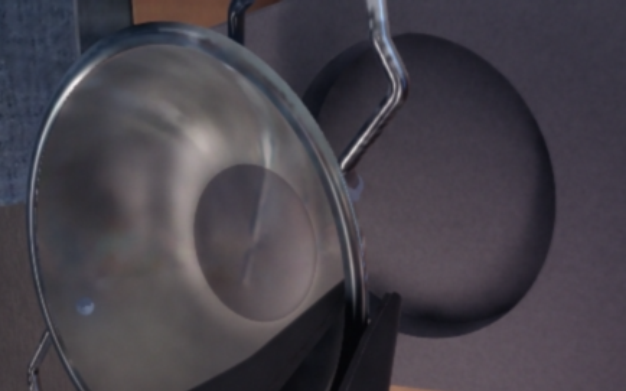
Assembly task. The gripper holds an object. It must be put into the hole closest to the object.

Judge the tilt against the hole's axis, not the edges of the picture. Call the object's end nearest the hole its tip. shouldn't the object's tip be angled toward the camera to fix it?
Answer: yes

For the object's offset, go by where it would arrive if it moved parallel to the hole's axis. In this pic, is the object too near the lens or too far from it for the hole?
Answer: Too far

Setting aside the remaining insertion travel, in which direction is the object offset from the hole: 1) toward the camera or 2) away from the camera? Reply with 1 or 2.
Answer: 2

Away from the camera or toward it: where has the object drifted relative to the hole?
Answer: Away from it

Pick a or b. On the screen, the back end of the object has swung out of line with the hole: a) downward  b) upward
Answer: b
